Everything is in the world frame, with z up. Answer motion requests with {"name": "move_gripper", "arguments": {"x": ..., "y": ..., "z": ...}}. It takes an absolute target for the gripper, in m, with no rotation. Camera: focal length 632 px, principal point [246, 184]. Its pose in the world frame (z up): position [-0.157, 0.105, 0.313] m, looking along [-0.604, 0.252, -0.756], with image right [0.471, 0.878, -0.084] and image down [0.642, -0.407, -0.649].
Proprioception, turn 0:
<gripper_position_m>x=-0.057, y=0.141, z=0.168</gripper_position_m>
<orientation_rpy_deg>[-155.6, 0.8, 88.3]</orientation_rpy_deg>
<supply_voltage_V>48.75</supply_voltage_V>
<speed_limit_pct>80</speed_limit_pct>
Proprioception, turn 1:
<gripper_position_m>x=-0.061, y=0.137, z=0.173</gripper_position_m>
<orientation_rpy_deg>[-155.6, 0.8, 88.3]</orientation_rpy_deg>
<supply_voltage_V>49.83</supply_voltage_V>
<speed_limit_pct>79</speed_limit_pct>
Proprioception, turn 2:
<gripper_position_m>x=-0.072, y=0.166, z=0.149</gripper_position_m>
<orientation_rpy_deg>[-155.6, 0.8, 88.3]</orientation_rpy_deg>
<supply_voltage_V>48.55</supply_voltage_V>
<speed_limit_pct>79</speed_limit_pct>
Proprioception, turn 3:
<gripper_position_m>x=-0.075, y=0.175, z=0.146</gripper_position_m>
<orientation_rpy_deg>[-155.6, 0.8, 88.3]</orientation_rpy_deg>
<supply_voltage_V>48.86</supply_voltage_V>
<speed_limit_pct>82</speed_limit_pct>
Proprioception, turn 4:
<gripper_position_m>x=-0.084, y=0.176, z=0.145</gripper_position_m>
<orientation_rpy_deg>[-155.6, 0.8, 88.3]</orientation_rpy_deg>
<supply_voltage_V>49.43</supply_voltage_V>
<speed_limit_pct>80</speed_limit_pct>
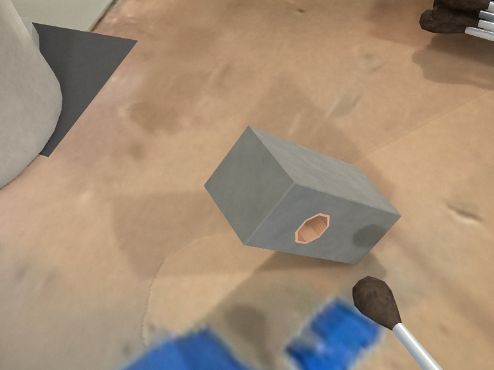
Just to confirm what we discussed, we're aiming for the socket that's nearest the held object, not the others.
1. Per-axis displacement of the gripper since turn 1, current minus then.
x=-0.023, y=0.039, z=-0.028
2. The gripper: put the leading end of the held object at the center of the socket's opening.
{"name": "move_gripper", "arguments": {"x": -0.114, "y": 0.176, "z": 0.141}}
